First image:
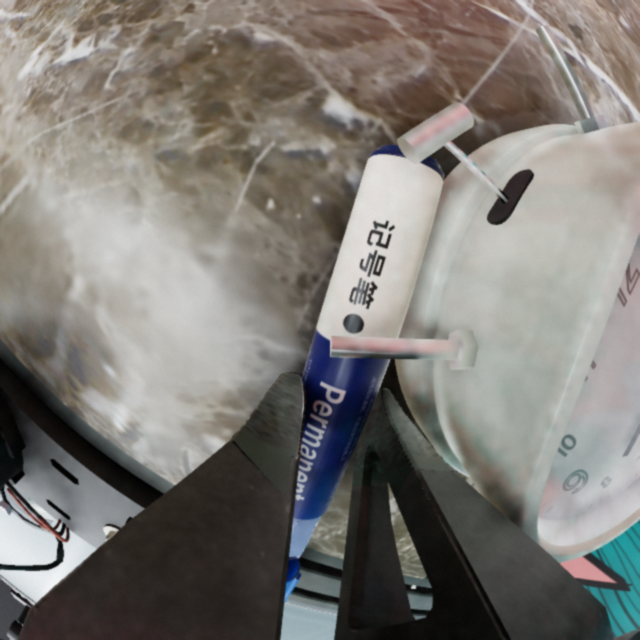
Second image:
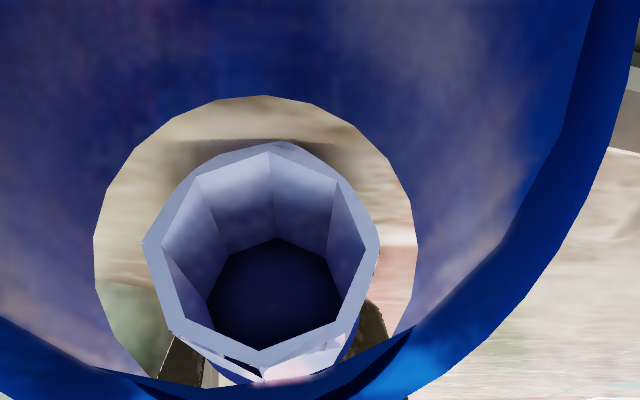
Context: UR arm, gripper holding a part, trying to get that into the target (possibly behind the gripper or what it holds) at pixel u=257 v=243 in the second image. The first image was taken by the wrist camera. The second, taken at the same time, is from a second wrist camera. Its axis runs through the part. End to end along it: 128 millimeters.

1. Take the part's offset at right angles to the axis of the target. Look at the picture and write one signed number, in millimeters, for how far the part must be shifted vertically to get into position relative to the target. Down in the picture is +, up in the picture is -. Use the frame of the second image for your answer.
+2.4 mm

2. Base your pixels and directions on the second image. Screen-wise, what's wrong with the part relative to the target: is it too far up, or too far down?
It's too far up on the screen.

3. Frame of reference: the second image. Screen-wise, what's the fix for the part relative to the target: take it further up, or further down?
Take it further down on the screen.
